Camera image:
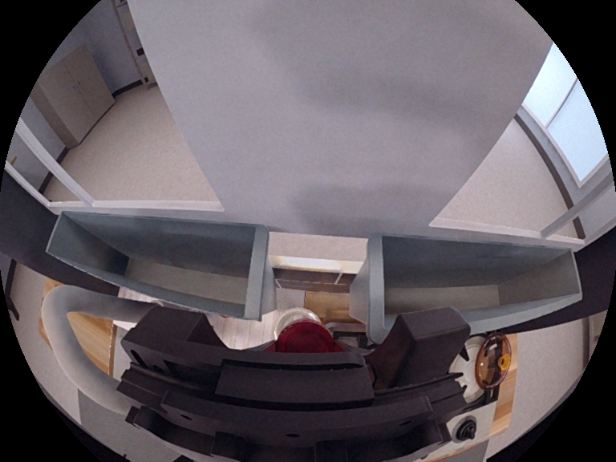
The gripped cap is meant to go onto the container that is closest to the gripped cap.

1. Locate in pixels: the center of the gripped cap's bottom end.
(305, 345)
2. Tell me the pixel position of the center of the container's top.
(296, 332)
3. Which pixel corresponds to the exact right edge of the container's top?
(319, 332)
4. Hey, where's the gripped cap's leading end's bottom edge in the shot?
(305, 371)
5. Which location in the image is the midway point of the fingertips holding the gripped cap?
(304, 344)
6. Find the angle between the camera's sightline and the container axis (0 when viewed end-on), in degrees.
3
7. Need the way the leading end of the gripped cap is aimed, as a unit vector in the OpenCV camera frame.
[0.00, 0.29, 0.96]
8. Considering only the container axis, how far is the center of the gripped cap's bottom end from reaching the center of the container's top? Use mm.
Unclear when looking along the axis: about 0 to 14 mm. A look from the side would help.
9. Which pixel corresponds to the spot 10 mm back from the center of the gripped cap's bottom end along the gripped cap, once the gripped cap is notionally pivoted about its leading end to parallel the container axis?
(305, 346)
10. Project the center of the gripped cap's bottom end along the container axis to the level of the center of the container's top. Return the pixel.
(305, 345)
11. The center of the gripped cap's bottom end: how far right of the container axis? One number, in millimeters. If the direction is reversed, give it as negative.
7.2
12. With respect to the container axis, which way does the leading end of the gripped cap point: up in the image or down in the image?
up
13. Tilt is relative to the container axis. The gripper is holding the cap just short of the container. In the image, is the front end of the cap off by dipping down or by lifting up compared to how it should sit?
up
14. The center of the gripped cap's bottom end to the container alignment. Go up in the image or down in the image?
up
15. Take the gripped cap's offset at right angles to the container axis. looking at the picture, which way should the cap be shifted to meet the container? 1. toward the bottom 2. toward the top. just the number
2
